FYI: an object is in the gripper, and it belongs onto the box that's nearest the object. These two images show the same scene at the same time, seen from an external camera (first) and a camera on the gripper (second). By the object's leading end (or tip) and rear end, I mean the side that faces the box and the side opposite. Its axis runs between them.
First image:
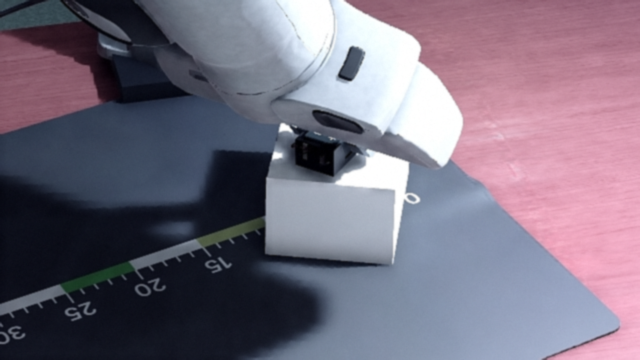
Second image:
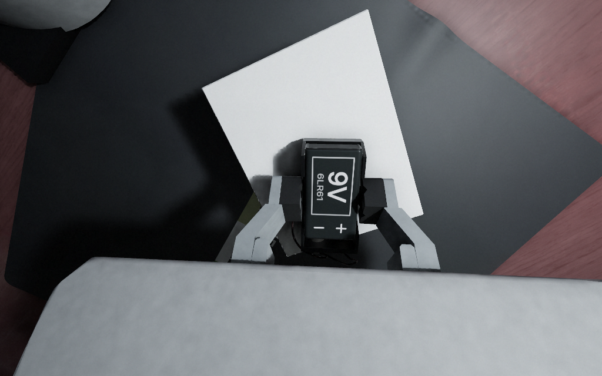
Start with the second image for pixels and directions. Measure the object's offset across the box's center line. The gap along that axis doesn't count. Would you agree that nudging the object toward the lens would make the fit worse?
No

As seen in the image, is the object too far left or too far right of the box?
Too far right

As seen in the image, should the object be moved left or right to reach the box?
Left

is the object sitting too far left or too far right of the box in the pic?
too far right
